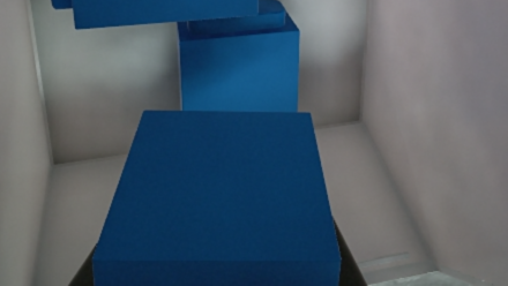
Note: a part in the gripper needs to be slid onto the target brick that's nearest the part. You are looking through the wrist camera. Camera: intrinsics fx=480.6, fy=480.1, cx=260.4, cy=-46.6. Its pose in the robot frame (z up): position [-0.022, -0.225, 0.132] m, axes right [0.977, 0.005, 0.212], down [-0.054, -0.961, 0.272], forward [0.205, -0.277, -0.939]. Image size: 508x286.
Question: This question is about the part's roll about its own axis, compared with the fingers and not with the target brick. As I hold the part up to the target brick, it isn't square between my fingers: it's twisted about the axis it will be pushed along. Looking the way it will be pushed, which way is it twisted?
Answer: Clockwise

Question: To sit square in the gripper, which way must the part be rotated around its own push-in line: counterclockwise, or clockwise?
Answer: It must be rotated counterclockwise, by 2 degrees.

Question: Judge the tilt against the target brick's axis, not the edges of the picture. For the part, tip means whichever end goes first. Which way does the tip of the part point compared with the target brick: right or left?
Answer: Right

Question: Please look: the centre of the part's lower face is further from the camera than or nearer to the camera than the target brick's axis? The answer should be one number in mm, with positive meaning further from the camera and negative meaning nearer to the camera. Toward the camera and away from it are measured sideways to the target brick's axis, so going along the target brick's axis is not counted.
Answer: -2.5

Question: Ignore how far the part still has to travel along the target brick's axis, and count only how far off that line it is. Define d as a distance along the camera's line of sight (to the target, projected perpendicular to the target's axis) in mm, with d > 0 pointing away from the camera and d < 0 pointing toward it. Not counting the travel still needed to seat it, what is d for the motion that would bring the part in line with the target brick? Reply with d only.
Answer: 2.5

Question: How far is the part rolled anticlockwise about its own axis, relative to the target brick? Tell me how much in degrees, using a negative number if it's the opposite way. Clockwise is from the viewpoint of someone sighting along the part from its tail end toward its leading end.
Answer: -2

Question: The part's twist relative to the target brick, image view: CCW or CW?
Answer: CW

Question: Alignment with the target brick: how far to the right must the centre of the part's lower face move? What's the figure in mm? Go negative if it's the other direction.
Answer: 8.7

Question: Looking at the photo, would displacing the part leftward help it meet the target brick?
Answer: No

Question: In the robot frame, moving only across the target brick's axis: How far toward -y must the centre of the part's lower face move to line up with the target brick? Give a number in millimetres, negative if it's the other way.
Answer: 0.8

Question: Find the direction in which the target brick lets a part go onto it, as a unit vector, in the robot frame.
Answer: [0.00, 0.00, -1.00]

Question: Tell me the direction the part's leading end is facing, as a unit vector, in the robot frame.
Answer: [0.19, 0.01, -0.98]

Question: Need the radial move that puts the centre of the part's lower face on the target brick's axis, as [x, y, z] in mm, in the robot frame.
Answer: [9.0, -0.8, 0.0]

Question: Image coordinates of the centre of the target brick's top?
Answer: [241, 100]

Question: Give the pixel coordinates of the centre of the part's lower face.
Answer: [226, 192]

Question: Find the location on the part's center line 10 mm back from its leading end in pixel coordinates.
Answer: [223, 234]

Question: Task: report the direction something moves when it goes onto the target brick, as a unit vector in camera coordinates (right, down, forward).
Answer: [-0.21, -0.27, 0.94]

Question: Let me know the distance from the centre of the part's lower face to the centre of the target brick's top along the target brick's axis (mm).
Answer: 32.8

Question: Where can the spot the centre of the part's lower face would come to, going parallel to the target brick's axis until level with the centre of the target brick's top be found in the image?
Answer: [208, 102]

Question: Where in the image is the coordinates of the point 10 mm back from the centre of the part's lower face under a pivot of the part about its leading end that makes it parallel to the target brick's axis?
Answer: [234, 233]

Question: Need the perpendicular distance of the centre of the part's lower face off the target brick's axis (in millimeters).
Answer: 9.1
